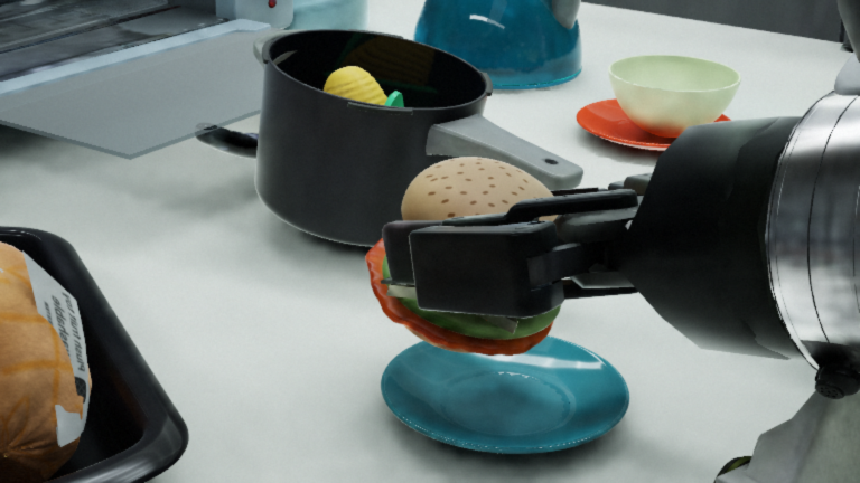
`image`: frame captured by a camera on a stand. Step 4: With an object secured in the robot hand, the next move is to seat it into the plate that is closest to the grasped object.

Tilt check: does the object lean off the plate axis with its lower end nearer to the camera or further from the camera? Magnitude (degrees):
further, 12 deg
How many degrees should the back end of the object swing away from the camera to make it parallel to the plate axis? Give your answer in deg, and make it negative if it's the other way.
12
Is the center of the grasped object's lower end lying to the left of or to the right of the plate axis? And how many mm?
left, 24 mm
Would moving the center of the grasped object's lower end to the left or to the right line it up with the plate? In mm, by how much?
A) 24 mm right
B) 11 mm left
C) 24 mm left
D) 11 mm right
A
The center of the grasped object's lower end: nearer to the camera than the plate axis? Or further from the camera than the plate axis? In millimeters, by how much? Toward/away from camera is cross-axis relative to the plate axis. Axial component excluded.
further, 17 mm
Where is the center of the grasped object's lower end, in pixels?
(448, 314)
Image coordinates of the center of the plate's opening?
(505, 384)
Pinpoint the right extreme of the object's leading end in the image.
(507, 329)
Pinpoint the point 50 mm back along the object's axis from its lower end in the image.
(486, 217)
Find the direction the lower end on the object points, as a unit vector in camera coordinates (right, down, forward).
[-0.28, 0.78, 0.56]
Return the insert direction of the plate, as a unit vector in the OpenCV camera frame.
[-0.03, 0.92, 0.39]
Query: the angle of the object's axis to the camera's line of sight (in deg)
54 deg
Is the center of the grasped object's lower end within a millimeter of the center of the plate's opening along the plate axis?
no
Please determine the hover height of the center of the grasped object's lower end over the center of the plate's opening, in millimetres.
22 mm
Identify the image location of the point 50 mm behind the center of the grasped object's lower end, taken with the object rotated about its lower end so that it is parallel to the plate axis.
(452, 199)
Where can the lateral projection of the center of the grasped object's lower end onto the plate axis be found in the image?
(507, 335)
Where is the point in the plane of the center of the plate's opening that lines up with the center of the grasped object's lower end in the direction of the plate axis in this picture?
(447, 361)
